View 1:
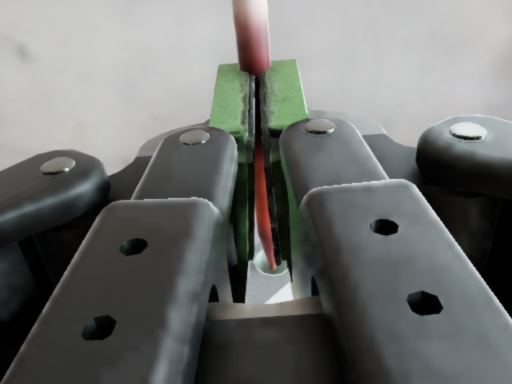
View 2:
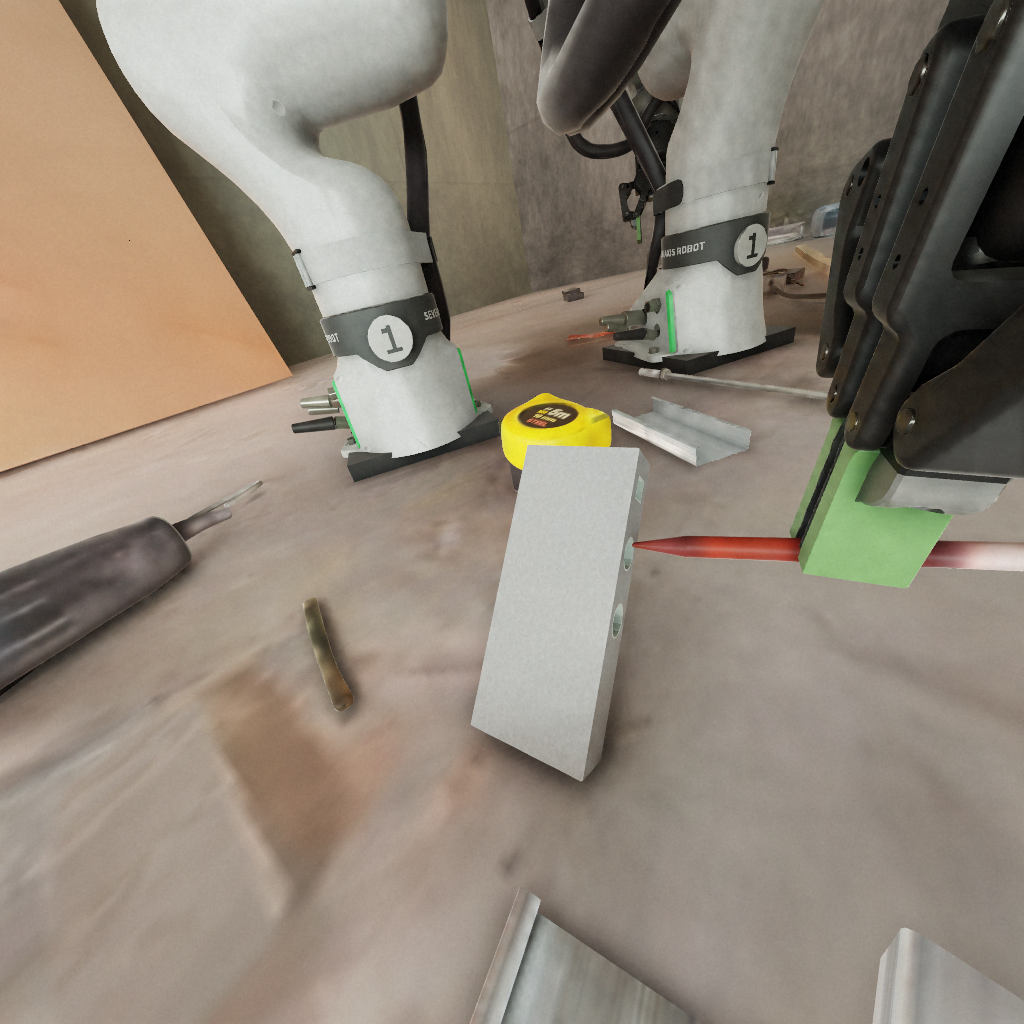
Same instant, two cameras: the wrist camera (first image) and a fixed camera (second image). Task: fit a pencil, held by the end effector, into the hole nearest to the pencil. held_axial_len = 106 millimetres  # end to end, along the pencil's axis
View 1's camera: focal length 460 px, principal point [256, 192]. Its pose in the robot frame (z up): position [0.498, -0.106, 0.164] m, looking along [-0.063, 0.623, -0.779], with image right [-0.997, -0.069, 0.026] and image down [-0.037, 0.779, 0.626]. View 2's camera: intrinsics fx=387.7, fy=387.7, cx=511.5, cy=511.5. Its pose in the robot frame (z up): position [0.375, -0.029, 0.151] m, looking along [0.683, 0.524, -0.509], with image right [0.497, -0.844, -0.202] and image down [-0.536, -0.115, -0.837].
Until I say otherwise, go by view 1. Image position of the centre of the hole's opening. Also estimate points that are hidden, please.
[271, 261]

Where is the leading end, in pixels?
[272, 269]

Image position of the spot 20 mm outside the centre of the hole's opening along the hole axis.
[277, 216]

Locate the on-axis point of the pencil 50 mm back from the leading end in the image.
[261, 142]

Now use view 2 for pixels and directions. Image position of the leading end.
[631, 544]

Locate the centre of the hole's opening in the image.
[628, 554]

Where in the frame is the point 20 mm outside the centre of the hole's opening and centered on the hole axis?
[689, 564]

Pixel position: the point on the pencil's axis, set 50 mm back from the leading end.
[808, 550]

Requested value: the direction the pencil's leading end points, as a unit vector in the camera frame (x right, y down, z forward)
[-0.90, 0.01, 0.44]

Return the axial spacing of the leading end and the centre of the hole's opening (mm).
1.2 mm

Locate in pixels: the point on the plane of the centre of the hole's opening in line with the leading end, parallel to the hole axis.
[628, 544]

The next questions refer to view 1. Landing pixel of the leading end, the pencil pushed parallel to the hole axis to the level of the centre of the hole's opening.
[272, 271]

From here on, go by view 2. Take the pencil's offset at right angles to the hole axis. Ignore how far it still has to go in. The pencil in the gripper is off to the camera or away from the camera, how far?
To the camera, 2.8 mm.

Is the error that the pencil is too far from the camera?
No

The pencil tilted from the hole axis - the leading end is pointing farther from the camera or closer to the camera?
Closer

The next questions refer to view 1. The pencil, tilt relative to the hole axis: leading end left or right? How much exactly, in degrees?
Right, 8.1 deg

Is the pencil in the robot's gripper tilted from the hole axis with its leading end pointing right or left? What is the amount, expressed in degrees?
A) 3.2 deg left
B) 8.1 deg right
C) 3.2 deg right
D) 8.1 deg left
B
